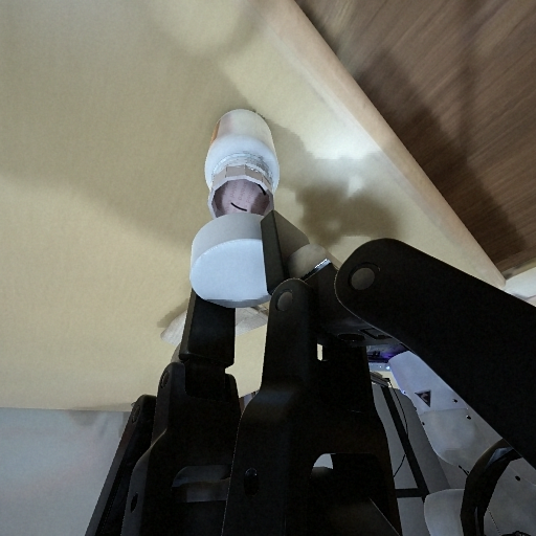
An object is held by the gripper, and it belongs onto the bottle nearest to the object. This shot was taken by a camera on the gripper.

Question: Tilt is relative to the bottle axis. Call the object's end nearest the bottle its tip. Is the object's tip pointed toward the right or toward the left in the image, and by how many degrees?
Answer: Toward the left, 5°
